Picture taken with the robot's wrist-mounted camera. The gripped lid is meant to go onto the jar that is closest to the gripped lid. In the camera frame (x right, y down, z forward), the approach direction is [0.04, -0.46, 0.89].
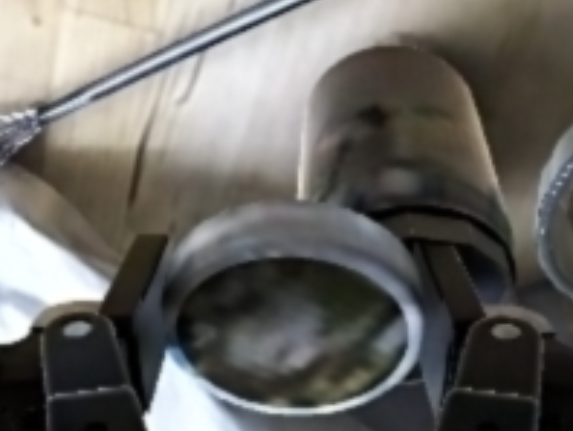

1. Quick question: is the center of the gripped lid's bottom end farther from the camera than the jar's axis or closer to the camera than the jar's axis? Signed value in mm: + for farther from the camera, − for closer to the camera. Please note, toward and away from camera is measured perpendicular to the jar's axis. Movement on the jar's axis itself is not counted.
-10.7
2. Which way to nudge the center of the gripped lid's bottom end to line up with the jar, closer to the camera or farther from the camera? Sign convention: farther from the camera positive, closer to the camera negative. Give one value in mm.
+10.7
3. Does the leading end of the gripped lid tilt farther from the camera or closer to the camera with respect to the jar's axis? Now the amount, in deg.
closer, 1 deg
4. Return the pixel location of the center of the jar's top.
(411, 318)
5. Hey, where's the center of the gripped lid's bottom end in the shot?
(293, 299)
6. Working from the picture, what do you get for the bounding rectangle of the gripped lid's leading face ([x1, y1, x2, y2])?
[165, 197, 422, 377]
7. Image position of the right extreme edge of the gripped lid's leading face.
(423, 293)
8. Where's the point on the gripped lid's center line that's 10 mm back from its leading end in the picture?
(291, 334)
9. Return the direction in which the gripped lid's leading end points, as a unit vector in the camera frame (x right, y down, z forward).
[0.02, -0.47, 0.88]
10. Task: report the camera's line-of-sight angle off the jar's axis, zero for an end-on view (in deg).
47 deg
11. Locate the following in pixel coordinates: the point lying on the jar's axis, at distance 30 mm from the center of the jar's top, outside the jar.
(422, 428)
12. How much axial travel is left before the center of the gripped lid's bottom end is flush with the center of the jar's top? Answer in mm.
3.4 mm
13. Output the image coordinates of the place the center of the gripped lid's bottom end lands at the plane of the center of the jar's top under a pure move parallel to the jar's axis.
(294, 287)
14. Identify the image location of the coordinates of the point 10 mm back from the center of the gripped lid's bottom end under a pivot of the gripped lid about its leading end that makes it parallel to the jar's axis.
(290, 334)
